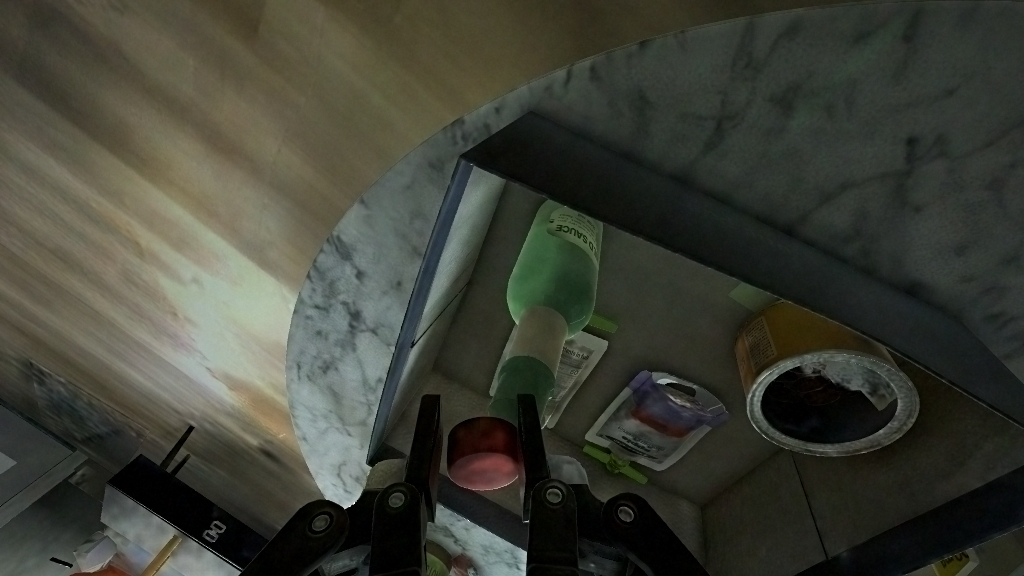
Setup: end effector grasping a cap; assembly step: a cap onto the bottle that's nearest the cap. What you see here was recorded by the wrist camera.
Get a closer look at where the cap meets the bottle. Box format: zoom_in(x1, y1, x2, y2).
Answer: zoom_in(390, 380, 560, 550)
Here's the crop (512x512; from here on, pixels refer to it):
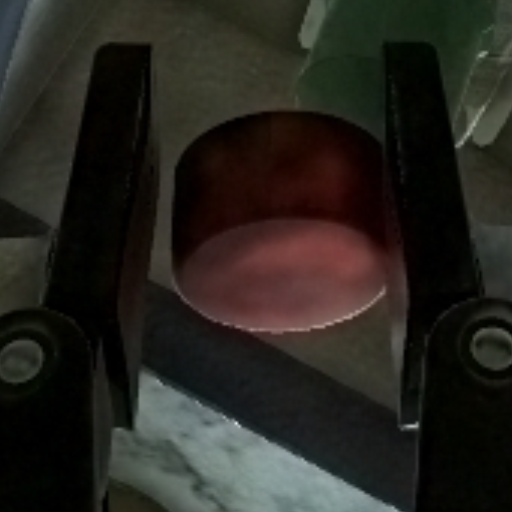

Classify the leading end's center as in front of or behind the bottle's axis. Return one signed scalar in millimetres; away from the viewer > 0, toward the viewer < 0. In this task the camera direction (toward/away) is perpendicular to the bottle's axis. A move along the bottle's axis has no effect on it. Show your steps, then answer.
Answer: Leading end at (283, 175), bottle at (372, 116)
Gap along the axis ≈ 11.6 mm
Pushed straight on, it lands at (313, 103)
Its miss has a component of 11.2 px away from the viewer
Scale that way ≈ 5.09 px/mm
Offset = 11.2 / 5.09 = 2.2 mm
Answer: 2.2

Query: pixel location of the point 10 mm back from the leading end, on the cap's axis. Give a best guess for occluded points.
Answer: (284, 250)

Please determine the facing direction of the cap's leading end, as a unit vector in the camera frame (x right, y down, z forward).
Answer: [-0.07, -0.59, 0.80]

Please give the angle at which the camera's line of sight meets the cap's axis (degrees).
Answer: 56 deg
